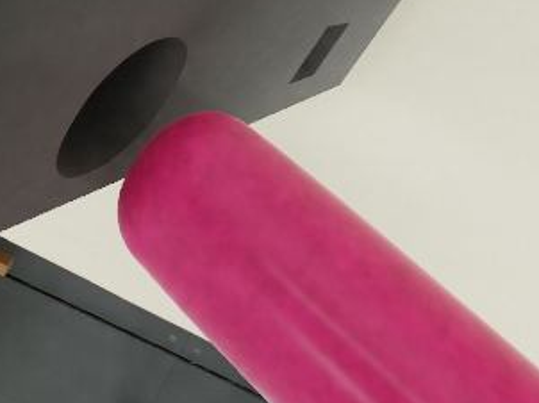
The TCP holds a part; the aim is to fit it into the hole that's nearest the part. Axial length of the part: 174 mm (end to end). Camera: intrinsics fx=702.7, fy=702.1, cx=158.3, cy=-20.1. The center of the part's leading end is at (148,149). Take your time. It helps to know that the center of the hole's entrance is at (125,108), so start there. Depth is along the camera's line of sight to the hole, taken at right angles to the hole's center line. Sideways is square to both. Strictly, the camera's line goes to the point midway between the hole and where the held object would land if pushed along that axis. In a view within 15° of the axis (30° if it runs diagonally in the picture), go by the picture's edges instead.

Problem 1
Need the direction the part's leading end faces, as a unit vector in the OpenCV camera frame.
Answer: [-0.71, -0.56, 0.42]
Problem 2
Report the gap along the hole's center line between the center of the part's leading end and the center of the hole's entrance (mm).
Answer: 4.2 mm
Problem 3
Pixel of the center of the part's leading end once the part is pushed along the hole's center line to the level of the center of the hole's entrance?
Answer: (126,127)
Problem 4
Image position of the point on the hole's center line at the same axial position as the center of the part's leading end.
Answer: (148,130)
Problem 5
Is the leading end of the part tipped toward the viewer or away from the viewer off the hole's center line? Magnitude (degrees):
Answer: Toward, 1.0°
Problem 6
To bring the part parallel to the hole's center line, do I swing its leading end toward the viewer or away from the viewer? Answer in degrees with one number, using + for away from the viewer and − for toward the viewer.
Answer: +1.0
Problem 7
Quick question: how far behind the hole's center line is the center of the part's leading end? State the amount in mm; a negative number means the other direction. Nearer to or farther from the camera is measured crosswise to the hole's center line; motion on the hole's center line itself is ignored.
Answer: +5.3
